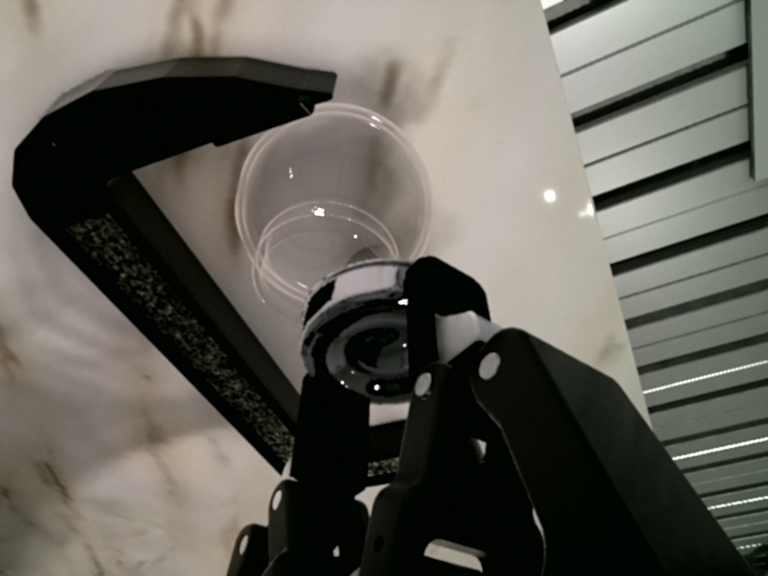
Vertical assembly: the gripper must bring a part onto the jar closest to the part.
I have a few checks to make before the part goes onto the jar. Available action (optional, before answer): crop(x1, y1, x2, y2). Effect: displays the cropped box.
crop(170, 80, 590, 500)
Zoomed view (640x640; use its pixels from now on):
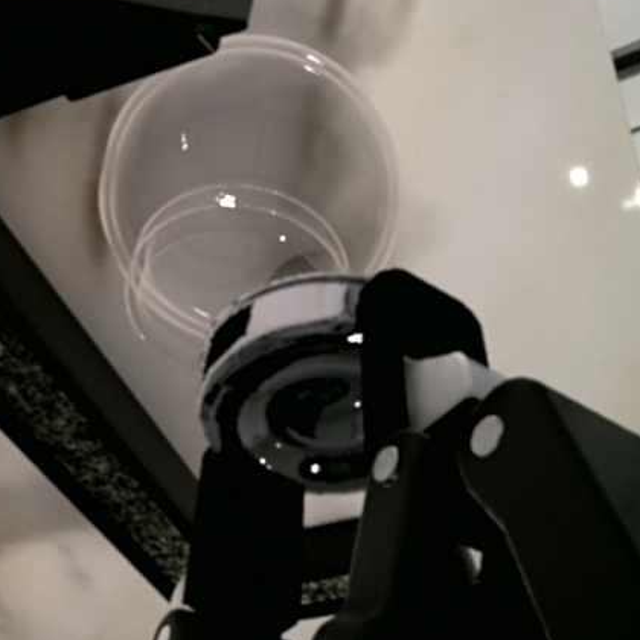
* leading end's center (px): (330, 368)
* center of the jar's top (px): (236, 315)
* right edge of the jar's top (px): (346, 323)
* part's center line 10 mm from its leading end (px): (330, 406)
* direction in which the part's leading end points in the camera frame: [-0.01, -0.70, 0.72]
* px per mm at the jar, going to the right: 4.7
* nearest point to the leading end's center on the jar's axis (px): (229, 362)
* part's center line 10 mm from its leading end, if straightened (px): (330, 404)
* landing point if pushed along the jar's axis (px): (330, 321)
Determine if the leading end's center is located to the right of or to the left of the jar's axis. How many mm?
20.4 mm right
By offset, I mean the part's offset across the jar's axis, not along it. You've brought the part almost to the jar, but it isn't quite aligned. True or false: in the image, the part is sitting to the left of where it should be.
False
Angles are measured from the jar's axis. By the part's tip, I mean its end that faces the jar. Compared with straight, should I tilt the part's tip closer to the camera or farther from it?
Farther from the camera.
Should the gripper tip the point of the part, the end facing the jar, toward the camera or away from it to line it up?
Away from it
